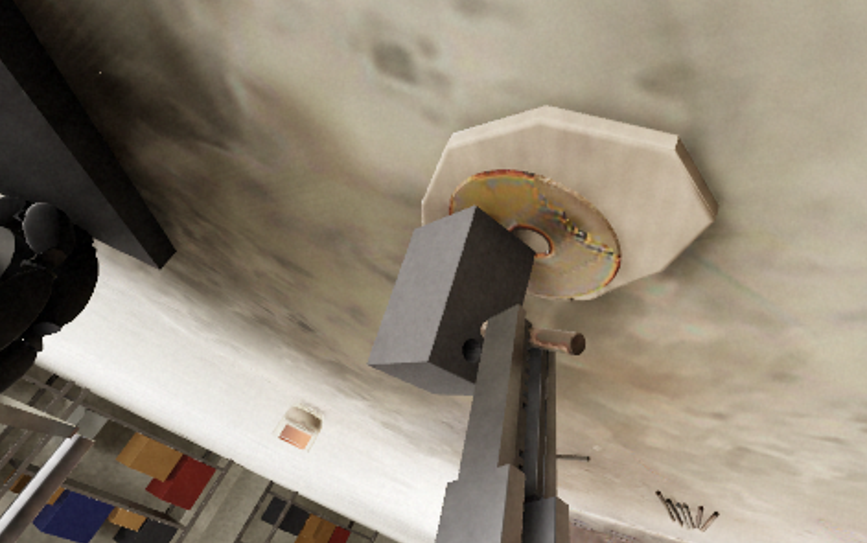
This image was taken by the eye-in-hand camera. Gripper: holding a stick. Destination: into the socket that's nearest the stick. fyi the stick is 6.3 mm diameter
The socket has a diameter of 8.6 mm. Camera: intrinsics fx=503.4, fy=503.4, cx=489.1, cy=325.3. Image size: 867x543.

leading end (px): (487, 329)
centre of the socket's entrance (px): (472, 350)
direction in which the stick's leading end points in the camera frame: [-0.58, -0.08, 0.81]
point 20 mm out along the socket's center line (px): (512, 347)
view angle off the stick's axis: 36°
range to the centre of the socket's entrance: 17.7 cm
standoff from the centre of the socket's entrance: 5.8 mm
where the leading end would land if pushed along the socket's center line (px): (476, 331)
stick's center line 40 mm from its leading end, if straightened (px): (581, 319)
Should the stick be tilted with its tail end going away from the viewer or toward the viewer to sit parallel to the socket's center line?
away
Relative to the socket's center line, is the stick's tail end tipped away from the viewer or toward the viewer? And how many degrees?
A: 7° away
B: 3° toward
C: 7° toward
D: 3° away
C
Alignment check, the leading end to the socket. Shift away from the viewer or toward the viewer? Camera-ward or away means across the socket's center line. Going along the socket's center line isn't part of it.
toward
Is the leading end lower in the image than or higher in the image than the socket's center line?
higher
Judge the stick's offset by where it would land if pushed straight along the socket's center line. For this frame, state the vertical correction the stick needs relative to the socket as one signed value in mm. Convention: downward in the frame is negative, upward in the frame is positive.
-6.7 mm
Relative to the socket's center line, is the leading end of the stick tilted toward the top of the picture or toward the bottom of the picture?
up
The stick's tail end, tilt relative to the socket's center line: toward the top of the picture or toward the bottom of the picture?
down
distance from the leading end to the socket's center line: 7.3 mm
